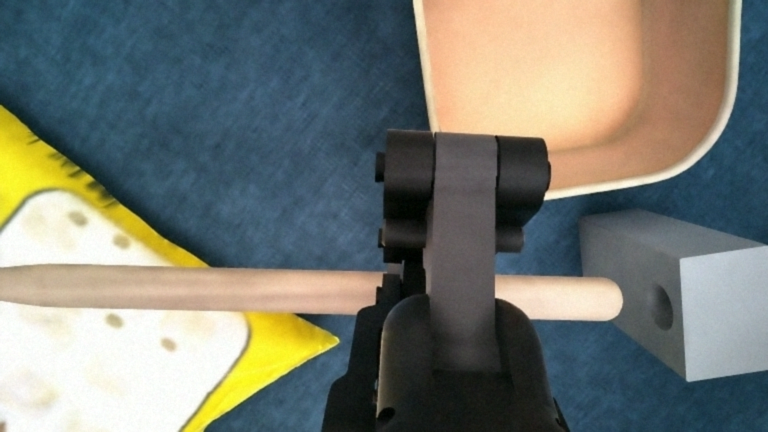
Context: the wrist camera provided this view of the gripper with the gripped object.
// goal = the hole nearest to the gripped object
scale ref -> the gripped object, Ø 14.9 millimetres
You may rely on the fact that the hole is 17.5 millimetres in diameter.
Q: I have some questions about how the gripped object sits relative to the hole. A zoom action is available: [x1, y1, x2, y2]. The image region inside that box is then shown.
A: [468, 132, 768, 432]
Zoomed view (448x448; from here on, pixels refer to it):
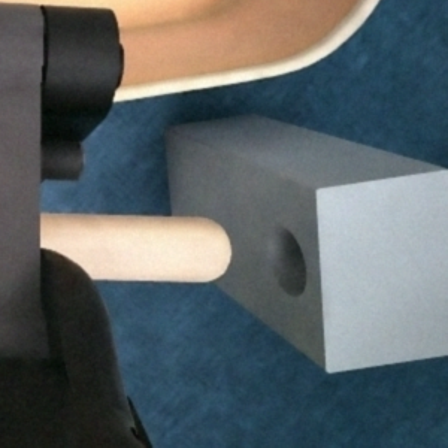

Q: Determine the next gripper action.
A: Tilt the gripped object's tail end 9° toward the bottom of the picture and 6° further from the camera, pivoting on its leading end. Shift the gripped object 4.7 mm toward the bottom of the picture and 10.5 mm further from the camera. Then push it straight in.
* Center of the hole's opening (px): [286, 260]
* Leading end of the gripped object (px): [222, 250]
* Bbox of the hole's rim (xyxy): [267, 225, 306, 296]
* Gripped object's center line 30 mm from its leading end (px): [98, 246]
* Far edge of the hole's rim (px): [270, 263]
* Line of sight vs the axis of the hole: 64°
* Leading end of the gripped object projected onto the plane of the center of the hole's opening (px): [302, 238]
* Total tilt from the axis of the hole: 11°
